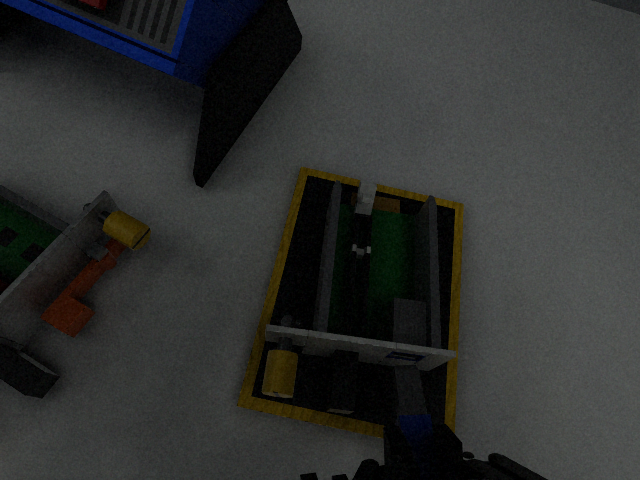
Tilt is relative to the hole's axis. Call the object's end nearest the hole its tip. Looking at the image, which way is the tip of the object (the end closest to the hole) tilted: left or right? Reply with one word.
left
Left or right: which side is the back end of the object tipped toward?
Right
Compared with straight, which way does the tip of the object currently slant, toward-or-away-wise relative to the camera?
Away from the camera
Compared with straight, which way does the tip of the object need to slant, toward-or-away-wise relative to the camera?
Toward the camera
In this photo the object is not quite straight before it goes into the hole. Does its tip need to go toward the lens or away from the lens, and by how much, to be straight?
Toward the lens, 6°
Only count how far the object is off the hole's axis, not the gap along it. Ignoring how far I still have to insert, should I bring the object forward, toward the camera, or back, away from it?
I should bring it back.
